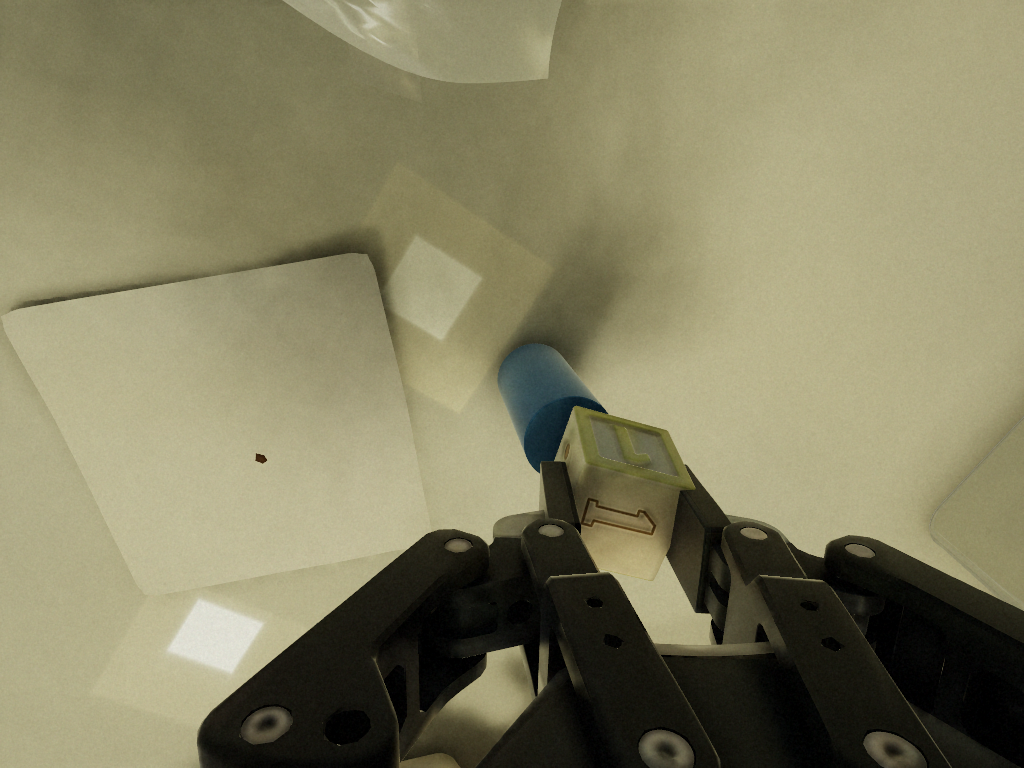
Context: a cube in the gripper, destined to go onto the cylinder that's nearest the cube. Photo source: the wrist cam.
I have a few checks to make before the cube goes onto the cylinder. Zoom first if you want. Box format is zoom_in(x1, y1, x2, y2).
zoom_in(450, 330, 720, 600)
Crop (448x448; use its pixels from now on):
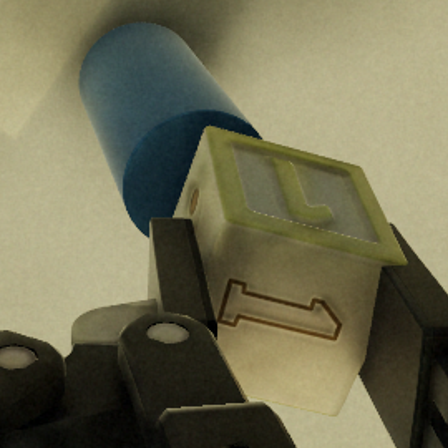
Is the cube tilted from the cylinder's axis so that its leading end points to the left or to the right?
Right
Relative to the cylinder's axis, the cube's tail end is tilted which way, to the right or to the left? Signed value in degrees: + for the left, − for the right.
8
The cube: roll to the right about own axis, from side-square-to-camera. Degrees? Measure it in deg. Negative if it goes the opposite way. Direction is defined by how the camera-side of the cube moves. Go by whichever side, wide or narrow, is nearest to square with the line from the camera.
33
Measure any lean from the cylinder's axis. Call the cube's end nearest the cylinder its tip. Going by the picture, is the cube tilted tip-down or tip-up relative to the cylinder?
tip-up
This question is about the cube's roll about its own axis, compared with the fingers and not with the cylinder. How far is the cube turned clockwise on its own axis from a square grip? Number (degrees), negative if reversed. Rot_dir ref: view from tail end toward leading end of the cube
14
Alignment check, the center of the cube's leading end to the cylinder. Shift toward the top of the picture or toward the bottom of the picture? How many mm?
Up, 2 mm
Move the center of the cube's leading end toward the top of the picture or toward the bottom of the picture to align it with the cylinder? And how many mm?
Up, 2 mm
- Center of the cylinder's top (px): [199, 183]
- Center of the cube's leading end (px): [256, 217]
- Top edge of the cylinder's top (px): [201, 110]
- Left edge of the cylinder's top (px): [122, 188]
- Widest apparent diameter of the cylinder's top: 155 px
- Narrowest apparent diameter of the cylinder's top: 135 px
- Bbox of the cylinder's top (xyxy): [123, 110, 272, 252]
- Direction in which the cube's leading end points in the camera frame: [-0.02, -0.41, 0.91]
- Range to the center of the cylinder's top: 19.0 cm
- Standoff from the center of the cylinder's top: 10 mm
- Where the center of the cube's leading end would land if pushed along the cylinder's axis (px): [239, 192]
